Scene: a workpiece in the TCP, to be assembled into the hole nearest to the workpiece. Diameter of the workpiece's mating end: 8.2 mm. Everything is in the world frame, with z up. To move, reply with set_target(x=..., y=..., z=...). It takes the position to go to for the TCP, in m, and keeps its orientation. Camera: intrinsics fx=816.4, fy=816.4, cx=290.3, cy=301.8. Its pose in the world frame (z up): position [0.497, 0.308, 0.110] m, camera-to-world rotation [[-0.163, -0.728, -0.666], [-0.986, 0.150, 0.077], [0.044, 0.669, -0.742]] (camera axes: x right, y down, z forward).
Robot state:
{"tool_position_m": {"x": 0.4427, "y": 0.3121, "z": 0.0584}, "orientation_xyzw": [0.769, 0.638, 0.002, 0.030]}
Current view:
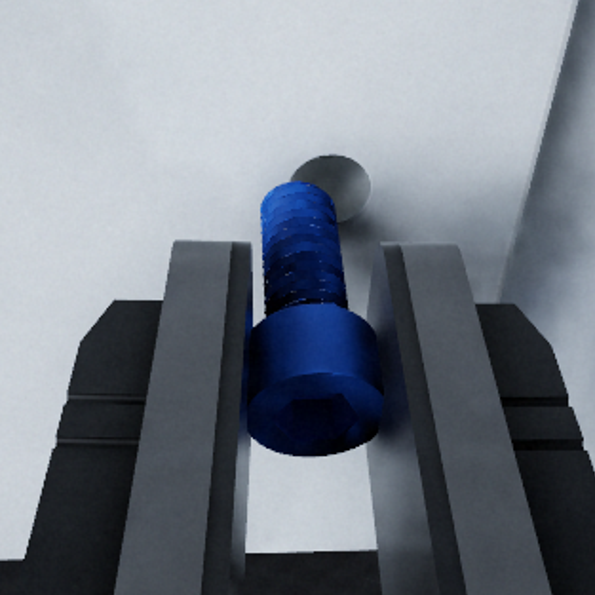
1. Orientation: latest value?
[0.769, 0.638, 0.002, 0.030]
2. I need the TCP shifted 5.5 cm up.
set_target(x=0.4427, y=0.3121, z=0.1134)
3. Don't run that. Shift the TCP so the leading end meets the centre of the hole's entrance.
set_target(x=0.4432, y=0.3083, z=0.0567)
